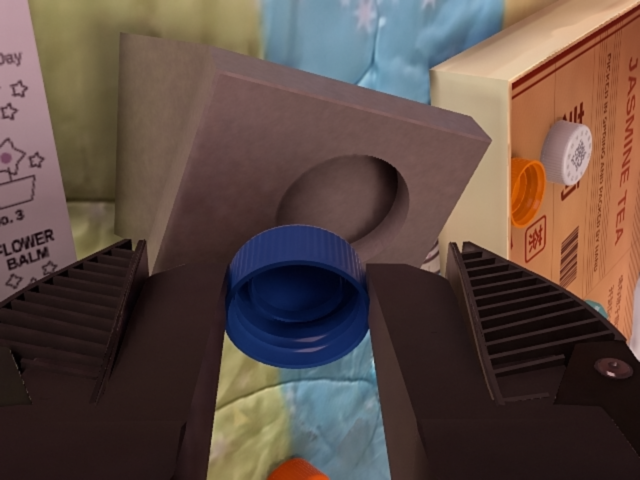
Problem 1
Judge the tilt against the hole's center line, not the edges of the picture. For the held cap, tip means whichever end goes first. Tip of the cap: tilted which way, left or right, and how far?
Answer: 12° to the right
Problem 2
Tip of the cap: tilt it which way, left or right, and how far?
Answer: 12° to the left
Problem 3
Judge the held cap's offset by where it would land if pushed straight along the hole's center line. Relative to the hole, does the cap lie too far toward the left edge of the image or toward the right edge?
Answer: It lies too far toward the left edge.
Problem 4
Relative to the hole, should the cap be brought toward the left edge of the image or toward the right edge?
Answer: It should be brought toward the right edge.
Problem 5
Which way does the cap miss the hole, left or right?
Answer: left
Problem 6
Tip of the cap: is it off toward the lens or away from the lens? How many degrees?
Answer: Away from the lens, 5°
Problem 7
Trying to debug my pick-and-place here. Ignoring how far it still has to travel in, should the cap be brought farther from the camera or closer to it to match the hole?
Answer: Closer
